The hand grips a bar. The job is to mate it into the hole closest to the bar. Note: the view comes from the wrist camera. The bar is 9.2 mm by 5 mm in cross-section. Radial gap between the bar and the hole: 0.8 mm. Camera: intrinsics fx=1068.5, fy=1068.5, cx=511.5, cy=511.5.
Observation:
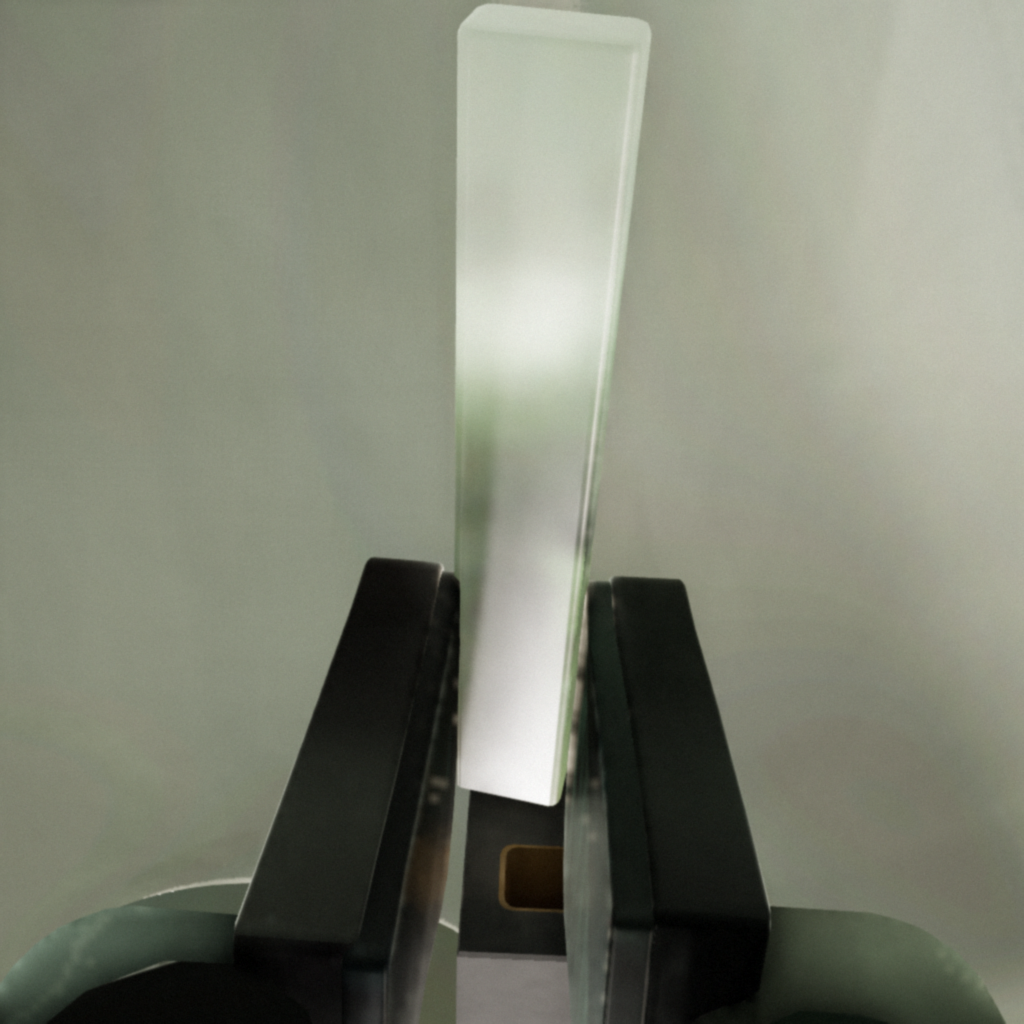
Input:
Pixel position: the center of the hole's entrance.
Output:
(564, 878)

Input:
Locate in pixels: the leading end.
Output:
(510, 776)

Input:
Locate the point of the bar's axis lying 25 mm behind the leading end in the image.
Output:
(523, 556)

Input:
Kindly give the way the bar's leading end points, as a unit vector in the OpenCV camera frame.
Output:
[-0.04, 0.77, 0.63]

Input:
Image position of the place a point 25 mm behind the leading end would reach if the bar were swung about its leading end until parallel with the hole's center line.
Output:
(522, 533)

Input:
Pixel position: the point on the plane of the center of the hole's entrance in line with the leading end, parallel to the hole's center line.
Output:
(505, 874)

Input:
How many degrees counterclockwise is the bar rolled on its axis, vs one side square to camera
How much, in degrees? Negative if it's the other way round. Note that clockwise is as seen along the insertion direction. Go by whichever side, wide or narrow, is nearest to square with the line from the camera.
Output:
-10

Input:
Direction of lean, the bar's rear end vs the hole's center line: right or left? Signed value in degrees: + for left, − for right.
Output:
-1

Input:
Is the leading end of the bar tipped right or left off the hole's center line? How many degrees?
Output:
1 degree left

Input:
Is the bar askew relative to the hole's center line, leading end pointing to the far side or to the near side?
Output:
Far side

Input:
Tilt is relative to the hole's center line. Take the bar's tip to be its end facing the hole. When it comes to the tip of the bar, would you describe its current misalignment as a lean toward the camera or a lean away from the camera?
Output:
Away

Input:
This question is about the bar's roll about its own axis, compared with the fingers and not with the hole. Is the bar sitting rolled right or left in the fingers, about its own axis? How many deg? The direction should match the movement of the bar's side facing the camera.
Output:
11 degrees left

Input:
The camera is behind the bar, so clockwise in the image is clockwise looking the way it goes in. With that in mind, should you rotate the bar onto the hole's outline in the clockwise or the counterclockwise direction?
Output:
Rotate it in the counterclockwise direction.

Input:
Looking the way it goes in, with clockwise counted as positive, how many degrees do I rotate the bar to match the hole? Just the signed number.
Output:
-11
